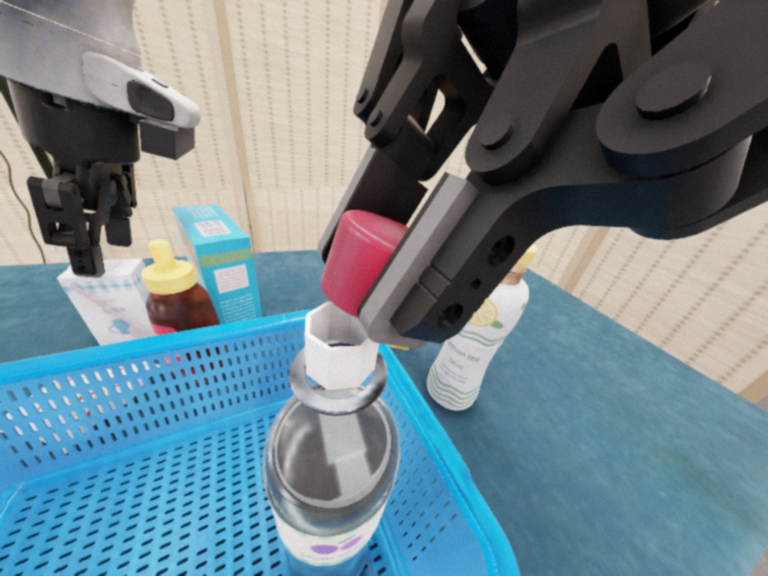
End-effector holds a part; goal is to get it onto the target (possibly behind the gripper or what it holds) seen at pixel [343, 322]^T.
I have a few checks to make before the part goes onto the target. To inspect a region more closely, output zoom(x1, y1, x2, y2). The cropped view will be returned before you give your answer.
zoom(290, 210, 490, 410)
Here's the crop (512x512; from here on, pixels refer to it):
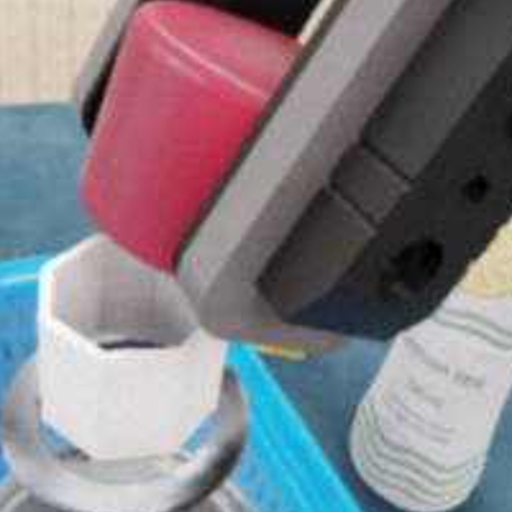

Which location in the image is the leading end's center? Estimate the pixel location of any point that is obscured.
(201, 214)

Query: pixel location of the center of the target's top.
(136, 289)

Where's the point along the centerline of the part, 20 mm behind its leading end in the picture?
(266, 59)

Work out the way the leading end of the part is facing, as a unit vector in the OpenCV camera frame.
[-0.37, 0.83, 0.42]

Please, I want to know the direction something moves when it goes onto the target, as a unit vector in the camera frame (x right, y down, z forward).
[-0.14, 0.83, 0.54]

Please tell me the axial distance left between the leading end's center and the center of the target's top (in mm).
9.9 mm

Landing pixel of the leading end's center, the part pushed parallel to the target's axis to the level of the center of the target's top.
(193, 278)

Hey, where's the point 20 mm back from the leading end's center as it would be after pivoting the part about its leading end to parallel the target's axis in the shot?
(221, 54)

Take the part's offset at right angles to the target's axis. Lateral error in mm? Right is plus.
6.9 mm

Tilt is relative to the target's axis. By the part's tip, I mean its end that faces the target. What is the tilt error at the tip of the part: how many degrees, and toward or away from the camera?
5.4° toward the camera

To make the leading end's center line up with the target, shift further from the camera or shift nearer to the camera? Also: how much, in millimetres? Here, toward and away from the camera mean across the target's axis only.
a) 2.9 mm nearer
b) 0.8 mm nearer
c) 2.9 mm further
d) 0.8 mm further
a

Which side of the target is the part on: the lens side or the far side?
the far side
